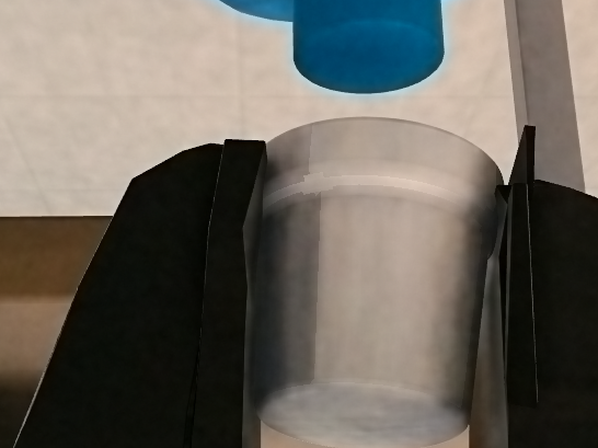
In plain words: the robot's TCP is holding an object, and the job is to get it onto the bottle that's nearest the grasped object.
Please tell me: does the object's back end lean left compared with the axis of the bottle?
yes

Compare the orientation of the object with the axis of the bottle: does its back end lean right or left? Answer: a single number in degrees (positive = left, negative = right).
5

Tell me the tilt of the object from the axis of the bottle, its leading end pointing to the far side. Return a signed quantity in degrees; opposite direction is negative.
6

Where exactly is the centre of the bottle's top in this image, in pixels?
(369, 61)

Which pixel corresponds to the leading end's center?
(375, 182)

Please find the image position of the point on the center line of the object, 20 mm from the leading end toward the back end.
(363, 378)

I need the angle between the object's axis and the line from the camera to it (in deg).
61 deg

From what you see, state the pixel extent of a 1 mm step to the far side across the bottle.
4.8

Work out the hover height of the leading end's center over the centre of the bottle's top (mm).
13.3 mm

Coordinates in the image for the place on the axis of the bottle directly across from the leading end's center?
(374, 182)

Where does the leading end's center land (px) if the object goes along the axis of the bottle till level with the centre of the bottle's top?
(369, 61)

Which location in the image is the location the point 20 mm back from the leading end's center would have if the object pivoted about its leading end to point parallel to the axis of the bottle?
(385, 385)
